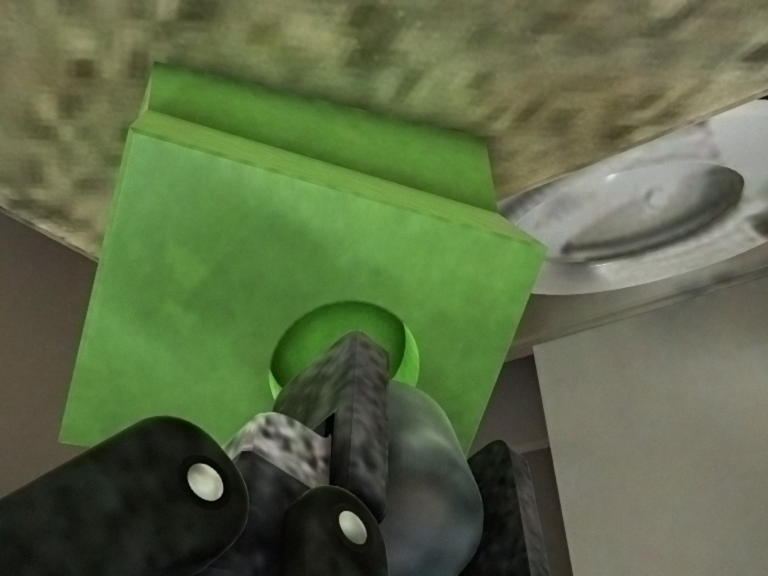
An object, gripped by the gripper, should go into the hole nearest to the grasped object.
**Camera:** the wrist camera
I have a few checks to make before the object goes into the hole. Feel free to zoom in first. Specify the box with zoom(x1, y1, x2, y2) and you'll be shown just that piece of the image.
zoom(170, 206, 540, 576)
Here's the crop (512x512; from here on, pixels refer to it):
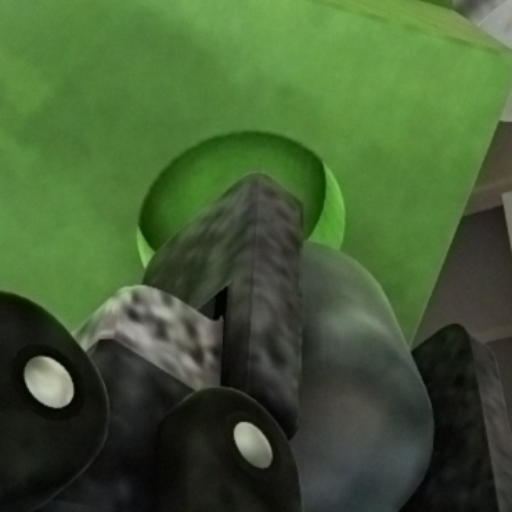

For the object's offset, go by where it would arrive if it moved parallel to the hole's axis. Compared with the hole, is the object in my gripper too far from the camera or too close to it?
It's too far from the camera.

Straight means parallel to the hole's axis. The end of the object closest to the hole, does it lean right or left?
It leans right.
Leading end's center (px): (278, 345)
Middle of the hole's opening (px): (243, 228)
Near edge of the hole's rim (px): (211, 136)
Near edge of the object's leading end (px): (244, 245)
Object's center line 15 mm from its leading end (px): (293, 416)
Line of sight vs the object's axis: 33 deg
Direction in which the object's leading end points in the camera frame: [-0.13, -0.34, 0.93]
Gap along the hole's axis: 29 mm
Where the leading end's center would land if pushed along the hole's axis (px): (245, 245)
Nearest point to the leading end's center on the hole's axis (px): (276, 326)
